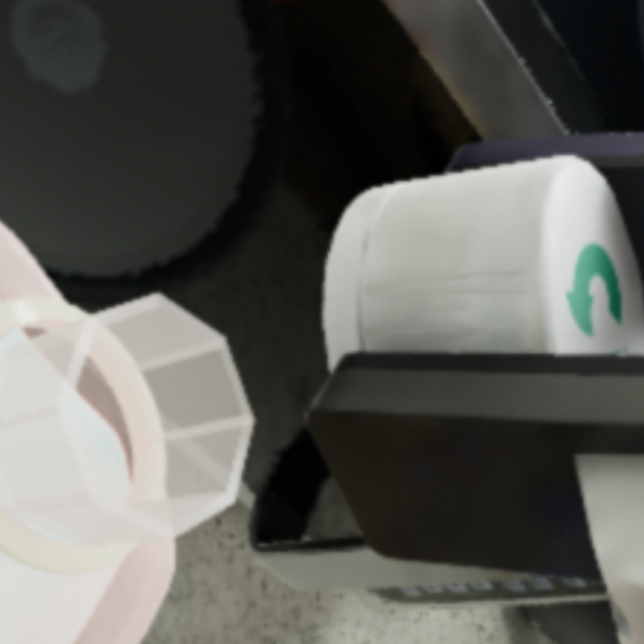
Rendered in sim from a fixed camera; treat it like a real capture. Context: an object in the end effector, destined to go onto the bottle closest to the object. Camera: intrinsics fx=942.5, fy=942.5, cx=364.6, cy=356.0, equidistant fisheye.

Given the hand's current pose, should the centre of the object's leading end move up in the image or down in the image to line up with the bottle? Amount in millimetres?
2.0 mm down
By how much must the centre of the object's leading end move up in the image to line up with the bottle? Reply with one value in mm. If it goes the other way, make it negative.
-2.0
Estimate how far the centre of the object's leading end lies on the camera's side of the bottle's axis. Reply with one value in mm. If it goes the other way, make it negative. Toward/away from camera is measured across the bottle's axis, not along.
-21.0
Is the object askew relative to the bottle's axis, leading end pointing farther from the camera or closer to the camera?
Closer
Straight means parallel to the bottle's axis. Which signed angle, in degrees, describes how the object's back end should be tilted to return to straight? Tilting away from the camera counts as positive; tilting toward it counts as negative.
-3.0°
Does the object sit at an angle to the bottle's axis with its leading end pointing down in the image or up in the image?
Up
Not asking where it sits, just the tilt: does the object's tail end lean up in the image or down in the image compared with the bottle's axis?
Down
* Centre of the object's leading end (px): [404, 336]
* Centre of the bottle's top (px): [163, 414]
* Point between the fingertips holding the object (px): [414, 334]
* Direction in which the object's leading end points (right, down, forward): [-0.81, 0.09, 0.57]
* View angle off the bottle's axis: 39.0°
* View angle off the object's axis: 57.5°
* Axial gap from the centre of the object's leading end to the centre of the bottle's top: 16.3 mm
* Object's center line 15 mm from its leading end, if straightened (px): [525, 306]
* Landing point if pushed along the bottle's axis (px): [294, 364]
